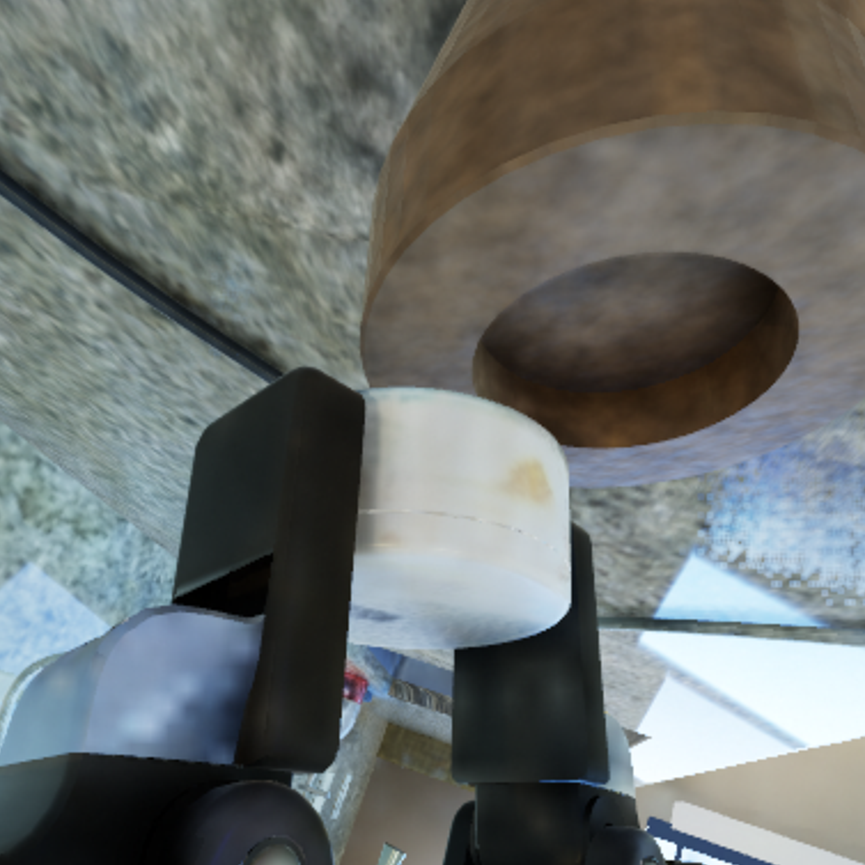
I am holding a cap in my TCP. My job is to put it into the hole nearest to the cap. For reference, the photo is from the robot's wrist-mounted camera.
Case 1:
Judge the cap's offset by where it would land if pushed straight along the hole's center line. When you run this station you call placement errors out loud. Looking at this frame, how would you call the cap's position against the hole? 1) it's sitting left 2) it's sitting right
1

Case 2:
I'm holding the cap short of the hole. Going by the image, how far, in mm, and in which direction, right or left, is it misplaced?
29 mm, left
